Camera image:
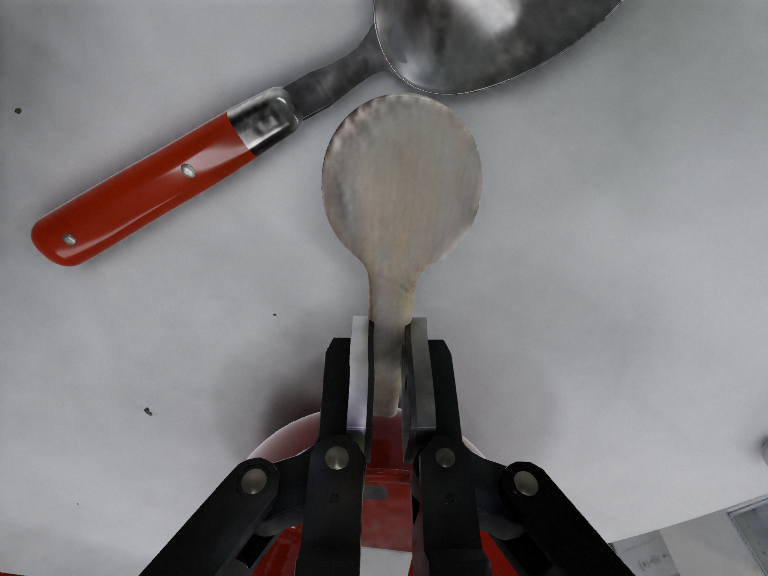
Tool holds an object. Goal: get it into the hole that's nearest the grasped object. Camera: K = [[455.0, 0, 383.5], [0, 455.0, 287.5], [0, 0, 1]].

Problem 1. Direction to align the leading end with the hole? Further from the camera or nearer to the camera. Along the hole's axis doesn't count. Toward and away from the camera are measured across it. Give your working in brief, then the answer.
Leading end at (379, 411), hole at (371, 491)
Gap along the axis ≈ 44.9 mm
Pushed straight in, it lands at (373, 472)
Its miss has a component of 19.4 px further from the camera
Scale that way ≈ 2.1 px/mm
Offset = 19.4 / 2.1 = 9.2 mm
=> Nearer

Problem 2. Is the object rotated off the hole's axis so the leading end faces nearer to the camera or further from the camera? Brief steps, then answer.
If it were straight, the object would be seen about 37° from end-on
It's seen about 25° from end-on
Its rear end leans 37 - 25 = 12° nearer to the camera, so its leading end points further from the camera
=> Further

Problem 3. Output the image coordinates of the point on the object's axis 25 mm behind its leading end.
(382, 380)

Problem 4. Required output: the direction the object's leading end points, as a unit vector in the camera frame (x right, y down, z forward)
[-0.05, 0.64, 0.77]

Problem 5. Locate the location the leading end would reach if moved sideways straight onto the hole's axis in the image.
(376, 431)
